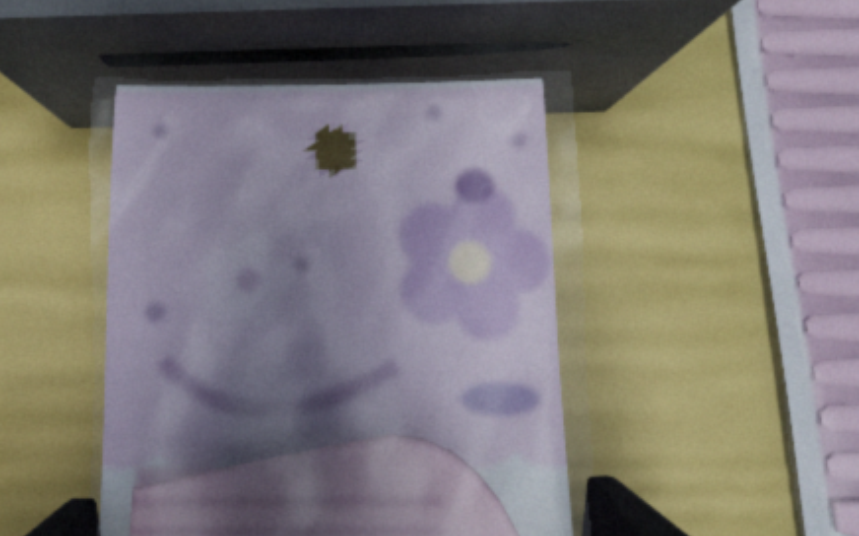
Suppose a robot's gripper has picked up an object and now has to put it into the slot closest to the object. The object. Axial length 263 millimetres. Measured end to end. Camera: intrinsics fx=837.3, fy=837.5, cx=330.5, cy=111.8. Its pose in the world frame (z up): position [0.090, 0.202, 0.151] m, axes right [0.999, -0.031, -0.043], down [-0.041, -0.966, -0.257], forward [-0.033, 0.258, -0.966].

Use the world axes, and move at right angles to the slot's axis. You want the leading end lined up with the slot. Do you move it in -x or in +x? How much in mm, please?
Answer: 0 mm
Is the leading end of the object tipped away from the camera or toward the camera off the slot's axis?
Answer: Toward
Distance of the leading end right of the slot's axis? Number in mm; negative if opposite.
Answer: 0
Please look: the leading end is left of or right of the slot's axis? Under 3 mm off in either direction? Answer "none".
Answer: none
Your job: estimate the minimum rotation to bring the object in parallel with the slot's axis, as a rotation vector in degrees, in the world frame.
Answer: [-2, 0, 0]
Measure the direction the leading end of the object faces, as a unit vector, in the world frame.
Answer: [0.01, 1.00, 0.04]
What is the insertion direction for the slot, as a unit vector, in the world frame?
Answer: [0.00, 1.00, 0.00]
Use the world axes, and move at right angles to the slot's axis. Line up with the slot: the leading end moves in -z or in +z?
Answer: -z
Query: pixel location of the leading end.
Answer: (333, 73)
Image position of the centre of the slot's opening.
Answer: (335, 54)
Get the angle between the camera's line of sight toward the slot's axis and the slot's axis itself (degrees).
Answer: 71.1 degrees
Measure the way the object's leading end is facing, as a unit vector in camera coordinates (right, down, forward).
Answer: [-0.03, -0.97, 0.22]
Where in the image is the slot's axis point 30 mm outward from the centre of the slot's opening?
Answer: (343, 270)
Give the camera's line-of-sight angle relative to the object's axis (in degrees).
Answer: 74.4 degrees
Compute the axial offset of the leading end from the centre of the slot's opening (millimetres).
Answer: 4 mm
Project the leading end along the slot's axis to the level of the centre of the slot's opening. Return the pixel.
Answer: (332, 48)
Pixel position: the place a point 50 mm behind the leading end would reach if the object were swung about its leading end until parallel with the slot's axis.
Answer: (346, 467)
